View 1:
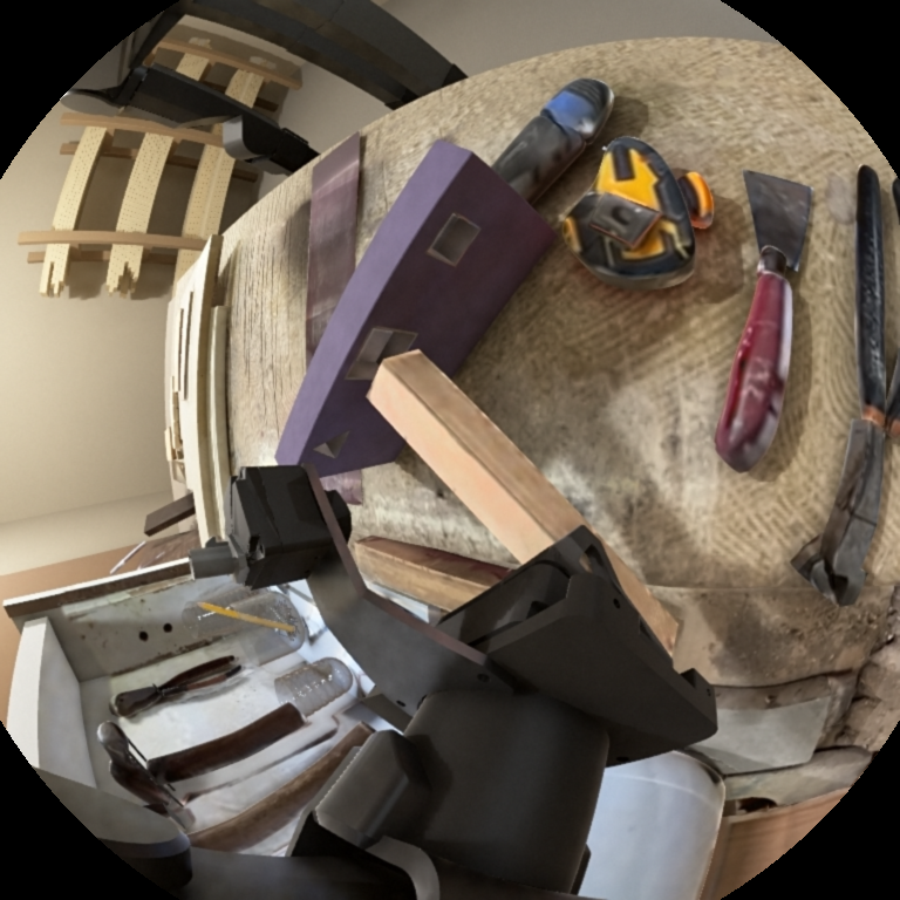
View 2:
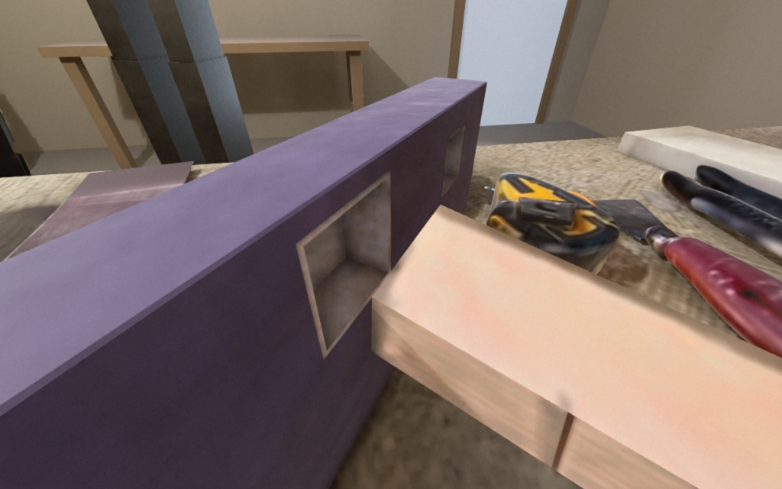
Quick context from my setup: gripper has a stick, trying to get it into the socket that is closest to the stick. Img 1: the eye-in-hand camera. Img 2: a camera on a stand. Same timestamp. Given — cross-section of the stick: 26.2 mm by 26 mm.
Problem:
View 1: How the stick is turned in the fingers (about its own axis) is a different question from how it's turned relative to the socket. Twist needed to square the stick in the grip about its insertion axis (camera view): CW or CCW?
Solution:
CW
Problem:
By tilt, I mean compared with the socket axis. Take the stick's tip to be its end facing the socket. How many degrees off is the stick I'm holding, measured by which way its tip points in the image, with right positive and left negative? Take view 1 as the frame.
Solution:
-3°
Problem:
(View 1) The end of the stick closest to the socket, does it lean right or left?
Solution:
It leans left.
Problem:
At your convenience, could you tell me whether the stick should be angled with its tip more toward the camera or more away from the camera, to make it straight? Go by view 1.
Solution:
Away
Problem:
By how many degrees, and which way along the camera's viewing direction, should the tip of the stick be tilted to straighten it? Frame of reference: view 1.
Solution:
10° away from the camera
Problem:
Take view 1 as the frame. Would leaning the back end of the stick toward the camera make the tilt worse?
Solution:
No
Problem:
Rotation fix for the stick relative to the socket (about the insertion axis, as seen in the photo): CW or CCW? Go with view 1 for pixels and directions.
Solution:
CW
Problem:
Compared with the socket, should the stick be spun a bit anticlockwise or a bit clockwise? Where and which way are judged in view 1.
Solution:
clockwise
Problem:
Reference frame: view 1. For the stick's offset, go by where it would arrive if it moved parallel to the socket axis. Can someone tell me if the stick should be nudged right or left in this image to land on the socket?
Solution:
It should be nudged right.
